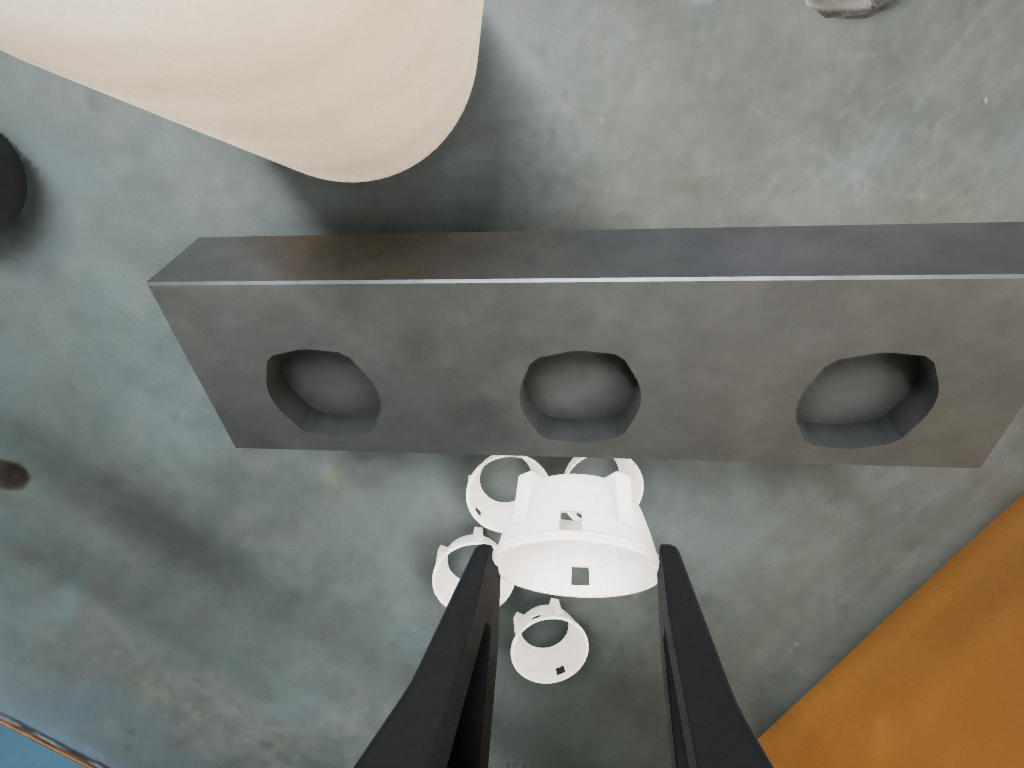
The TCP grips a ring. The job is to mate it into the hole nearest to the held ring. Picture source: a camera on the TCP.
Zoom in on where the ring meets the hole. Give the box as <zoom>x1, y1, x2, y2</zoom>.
<zoom>400, 280, 760, 640</zoom>
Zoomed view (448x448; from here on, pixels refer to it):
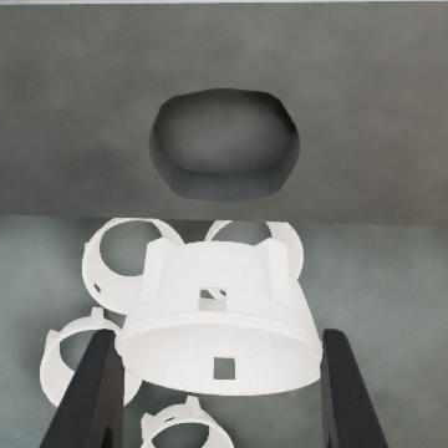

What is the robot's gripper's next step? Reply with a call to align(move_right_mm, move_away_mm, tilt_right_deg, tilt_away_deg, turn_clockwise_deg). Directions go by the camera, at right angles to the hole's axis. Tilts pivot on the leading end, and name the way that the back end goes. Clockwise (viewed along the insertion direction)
align(0.4, -0.2, 0, -14, 0)

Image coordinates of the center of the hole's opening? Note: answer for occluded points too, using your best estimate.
(223, 149)

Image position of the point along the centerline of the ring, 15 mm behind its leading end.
(218, 350)

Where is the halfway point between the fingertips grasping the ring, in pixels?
(216, 342)

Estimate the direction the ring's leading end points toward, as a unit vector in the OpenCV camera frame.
[0.09, -0.80, 0.59]

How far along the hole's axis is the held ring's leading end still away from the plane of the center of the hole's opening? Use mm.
36.6 mm

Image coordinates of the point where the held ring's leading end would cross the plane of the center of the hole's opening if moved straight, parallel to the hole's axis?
(221, 149)

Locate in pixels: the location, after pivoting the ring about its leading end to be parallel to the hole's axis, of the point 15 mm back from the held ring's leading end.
(219, 340)
